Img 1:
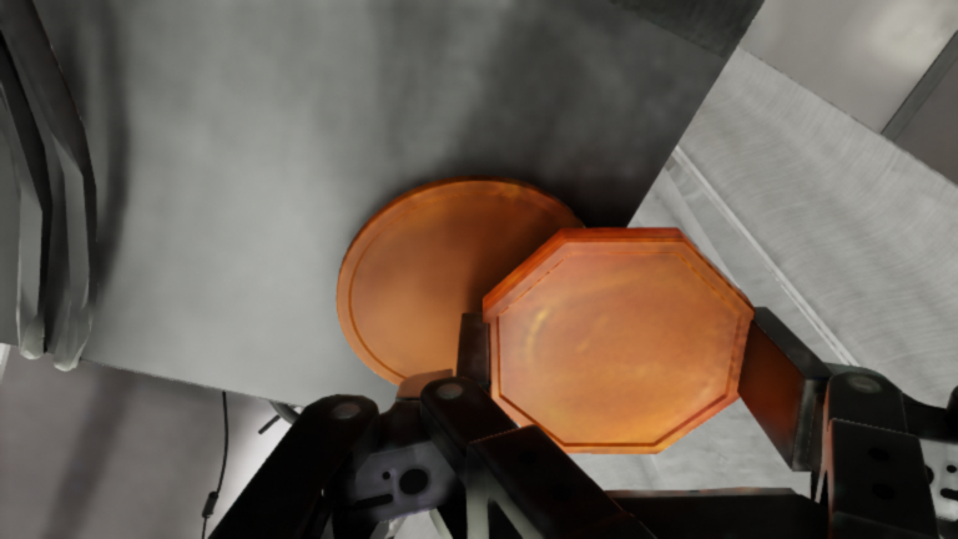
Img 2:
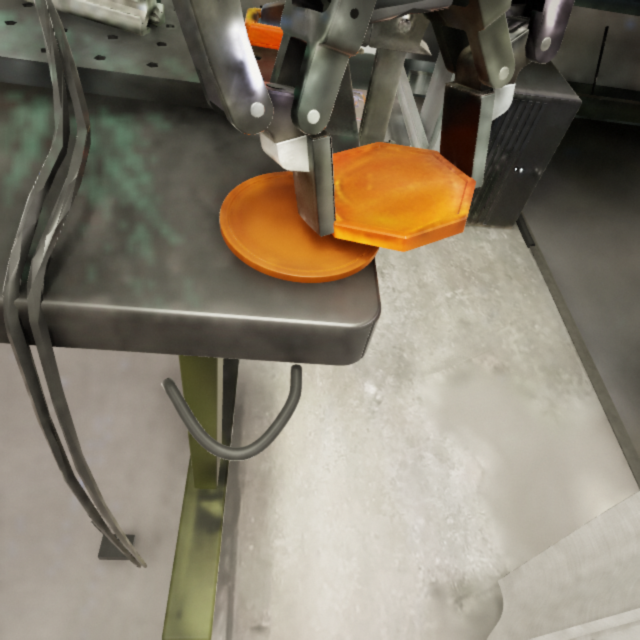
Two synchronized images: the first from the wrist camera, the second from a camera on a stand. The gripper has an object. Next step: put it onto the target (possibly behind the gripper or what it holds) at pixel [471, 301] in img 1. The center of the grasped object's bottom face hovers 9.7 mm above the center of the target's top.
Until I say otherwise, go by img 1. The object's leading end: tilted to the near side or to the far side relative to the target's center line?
far side
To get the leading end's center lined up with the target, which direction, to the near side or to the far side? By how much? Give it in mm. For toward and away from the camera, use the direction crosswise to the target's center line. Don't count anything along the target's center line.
near side, 17.9 mm
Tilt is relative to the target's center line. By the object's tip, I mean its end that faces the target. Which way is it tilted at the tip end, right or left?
right
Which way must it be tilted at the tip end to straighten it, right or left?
left
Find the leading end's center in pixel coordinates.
(611,341)
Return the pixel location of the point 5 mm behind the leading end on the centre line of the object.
(614,352)
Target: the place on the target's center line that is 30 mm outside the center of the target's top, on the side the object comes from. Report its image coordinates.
(487,382)
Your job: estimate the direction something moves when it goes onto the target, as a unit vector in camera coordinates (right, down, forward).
[-0.12, -0.54, 0.83]
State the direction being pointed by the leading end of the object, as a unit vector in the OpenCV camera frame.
[0.01, -0.47, 0.88]
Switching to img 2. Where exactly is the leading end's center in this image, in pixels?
(389,198)
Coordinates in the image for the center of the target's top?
(302,218)
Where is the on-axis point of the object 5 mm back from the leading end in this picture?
(390,188)
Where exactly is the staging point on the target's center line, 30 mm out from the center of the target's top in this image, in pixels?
(312,153)
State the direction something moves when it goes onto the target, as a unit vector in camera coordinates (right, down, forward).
[-0.14, 0.64, 0.75]
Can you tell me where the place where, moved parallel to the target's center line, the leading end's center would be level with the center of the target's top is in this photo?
(383,217)
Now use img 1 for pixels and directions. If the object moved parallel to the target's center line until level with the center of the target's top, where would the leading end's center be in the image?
(600,317)
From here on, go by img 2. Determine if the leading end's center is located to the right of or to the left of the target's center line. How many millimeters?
right, 32.7 mm
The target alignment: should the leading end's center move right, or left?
left
